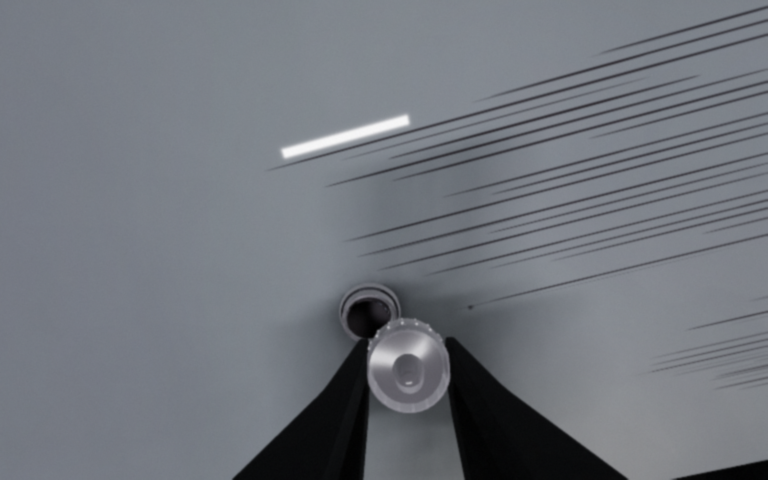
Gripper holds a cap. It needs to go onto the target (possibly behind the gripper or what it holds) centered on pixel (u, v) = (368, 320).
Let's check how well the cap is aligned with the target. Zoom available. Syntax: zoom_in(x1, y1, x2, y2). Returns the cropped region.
zoom_in(330, 260, 550, 480)
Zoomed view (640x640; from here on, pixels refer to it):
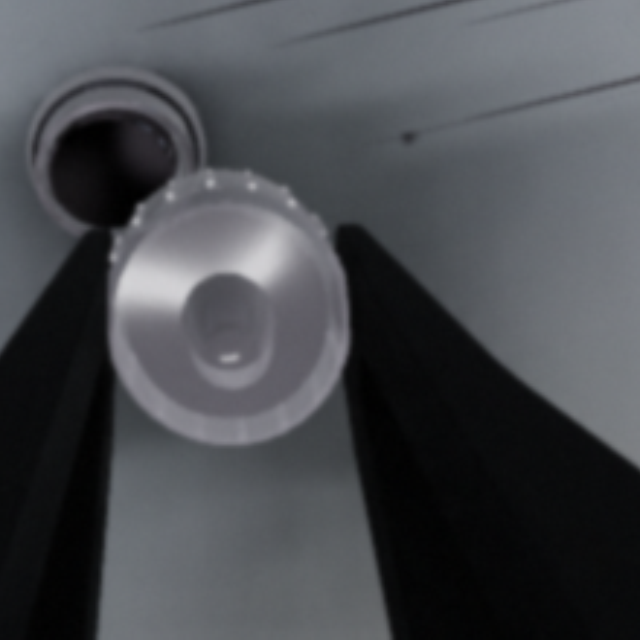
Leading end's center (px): [223, 284]
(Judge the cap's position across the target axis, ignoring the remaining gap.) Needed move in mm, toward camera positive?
4.2 mm
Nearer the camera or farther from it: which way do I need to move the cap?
Nearer the camera.
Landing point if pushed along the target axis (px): [209, 194]
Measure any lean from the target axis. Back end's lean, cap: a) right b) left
b
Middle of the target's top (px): [110, 175]
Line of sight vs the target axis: 31.6°
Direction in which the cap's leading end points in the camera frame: [0.04, 0.10, 0.99]
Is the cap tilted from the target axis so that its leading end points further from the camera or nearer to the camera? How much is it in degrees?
Further, 21.1°
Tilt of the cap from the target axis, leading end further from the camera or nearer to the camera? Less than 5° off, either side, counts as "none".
Further
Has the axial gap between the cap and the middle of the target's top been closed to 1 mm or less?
No
